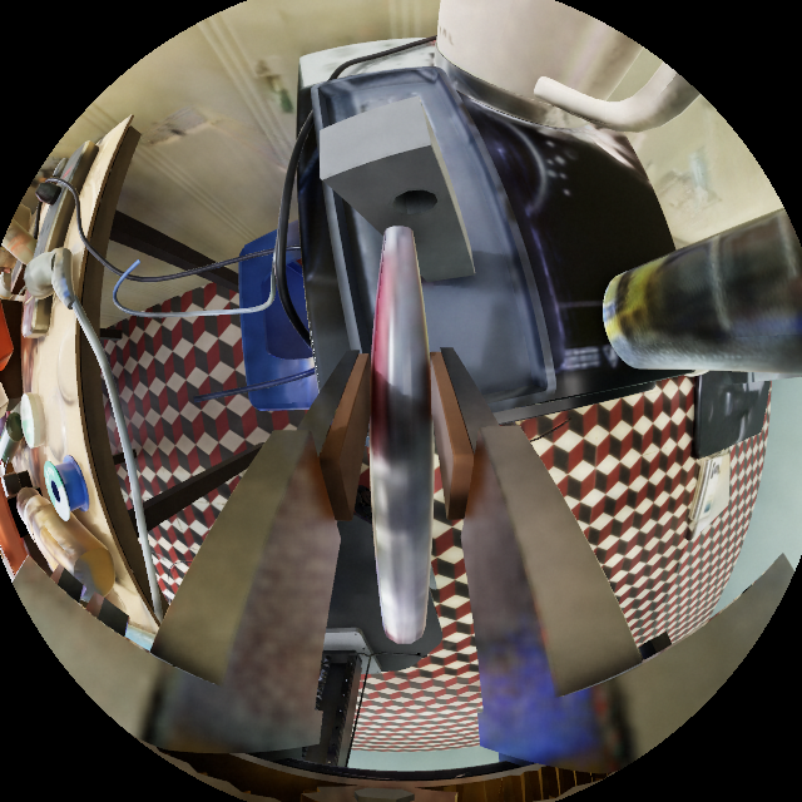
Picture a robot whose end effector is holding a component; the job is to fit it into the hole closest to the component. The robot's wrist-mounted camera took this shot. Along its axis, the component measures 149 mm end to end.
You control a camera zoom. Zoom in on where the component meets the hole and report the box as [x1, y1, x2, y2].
[330, 130, 580, 380]
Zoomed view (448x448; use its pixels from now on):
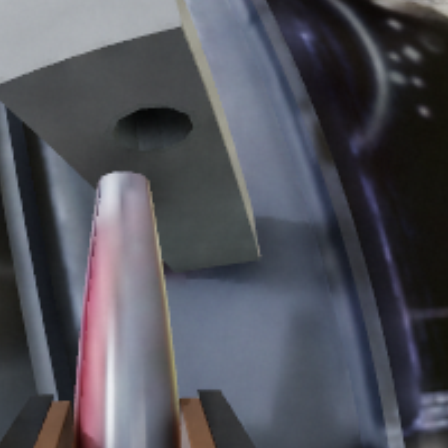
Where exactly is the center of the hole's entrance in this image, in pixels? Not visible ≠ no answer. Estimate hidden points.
(152,129)
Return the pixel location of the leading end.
(123,181)
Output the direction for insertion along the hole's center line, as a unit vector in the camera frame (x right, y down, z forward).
[-0.11, -0.99, -0.09]
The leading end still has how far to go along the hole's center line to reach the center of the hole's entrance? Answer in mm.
5 mm
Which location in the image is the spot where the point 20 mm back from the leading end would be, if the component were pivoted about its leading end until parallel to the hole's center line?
(138,299)
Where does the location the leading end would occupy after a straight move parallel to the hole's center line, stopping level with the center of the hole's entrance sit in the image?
(120,155)
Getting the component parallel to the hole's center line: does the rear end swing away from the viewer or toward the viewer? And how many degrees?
toward, 5°
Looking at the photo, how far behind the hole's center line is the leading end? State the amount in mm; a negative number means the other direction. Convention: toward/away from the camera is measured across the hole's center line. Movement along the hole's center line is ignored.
7
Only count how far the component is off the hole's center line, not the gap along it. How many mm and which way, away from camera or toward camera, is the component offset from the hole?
7 mm away from the camera.
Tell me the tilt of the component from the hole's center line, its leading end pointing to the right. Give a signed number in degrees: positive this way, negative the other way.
6
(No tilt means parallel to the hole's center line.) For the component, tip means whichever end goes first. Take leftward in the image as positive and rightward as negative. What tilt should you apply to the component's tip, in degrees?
6°
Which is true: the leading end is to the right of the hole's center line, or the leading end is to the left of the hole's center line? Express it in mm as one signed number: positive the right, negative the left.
-5
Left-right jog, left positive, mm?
-5 mm
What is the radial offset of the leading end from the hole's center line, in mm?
9 mm
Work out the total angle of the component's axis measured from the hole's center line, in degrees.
8°
